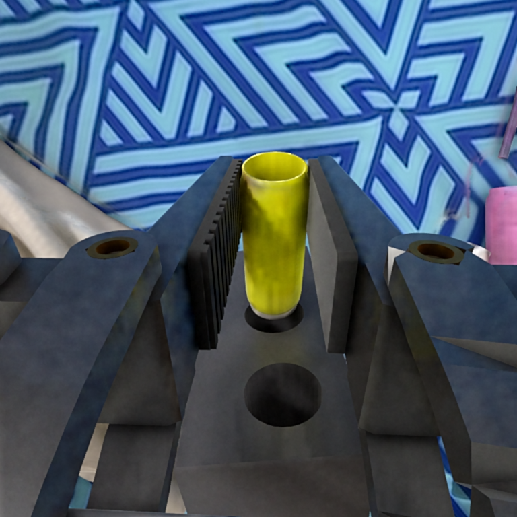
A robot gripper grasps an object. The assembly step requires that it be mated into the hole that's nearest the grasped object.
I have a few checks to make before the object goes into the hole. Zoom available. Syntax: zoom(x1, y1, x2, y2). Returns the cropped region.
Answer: zoom(100, 110, 410, 420)
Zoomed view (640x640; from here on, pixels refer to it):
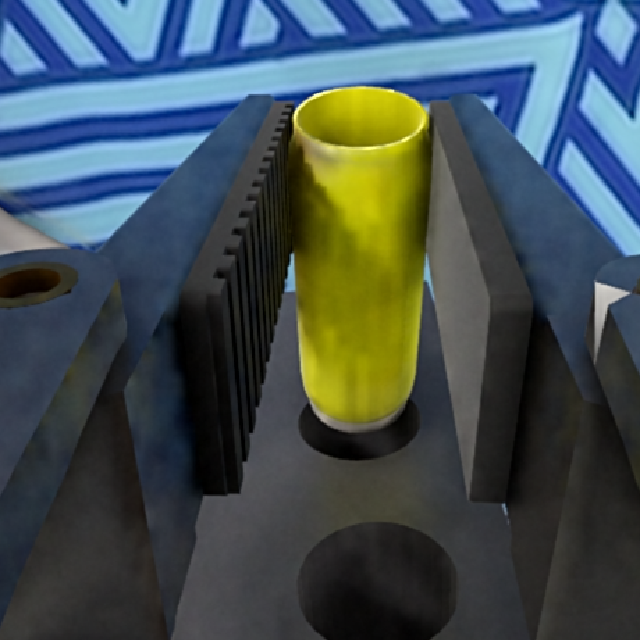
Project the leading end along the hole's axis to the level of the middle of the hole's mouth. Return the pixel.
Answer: (359, 418)
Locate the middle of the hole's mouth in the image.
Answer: (359, 419)
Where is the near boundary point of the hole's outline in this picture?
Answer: (361, 460)
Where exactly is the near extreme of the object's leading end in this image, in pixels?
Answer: (359, 433)
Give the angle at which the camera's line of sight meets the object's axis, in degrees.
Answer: 41
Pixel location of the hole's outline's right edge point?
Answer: (420, 415)
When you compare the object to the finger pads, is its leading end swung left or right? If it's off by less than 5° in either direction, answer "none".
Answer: none
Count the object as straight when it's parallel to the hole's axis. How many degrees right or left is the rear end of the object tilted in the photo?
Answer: 3° right.
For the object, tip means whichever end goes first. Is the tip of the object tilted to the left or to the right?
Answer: The tip is tilted to the left.
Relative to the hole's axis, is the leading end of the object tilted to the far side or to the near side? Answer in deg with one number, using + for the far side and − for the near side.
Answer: 14
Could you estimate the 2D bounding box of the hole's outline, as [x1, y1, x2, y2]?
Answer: [298, 384, 421, 460]
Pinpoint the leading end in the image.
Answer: (357, 394)
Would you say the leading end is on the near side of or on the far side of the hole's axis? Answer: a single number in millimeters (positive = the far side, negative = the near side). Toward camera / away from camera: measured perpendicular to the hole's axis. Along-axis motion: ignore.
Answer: 0.3
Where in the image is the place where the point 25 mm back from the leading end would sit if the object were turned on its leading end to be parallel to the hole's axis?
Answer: (350, 276)
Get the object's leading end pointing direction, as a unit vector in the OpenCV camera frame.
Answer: [0.02, 0.74, 0.67]
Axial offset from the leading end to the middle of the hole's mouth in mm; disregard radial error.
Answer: 5.6 mm
